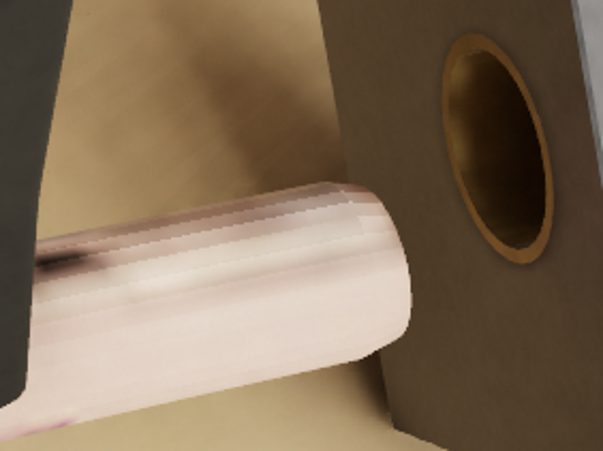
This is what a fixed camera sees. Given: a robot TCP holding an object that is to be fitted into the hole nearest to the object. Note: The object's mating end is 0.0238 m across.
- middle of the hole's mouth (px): [496, 148]
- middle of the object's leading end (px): [375, 261]
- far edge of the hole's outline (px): [455, 160]
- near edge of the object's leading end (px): [406, 253]
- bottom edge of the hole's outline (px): [523, 249]
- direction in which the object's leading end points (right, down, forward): [0.86, -0.21, 0.46]
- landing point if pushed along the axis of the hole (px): [490, 229]
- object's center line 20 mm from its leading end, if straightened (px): [234, 301]

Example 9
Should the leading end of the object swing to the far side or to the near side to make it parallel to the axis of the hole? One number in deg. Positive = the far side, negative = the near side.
0

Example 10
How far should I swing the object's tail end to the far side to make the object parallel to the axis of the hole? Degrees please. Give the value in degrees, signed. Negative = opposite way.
0

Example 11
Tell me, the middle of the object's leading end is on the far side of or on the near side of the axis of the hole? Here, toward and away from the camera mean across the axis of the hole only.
far side

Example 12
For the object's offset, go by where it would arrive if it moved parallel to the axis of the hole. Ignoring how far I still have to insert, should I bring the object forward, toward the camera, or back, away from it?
I should bring it forward.

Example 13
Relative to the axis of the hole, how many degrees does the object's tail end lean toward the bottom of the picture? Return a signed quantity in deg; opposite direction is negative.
-1
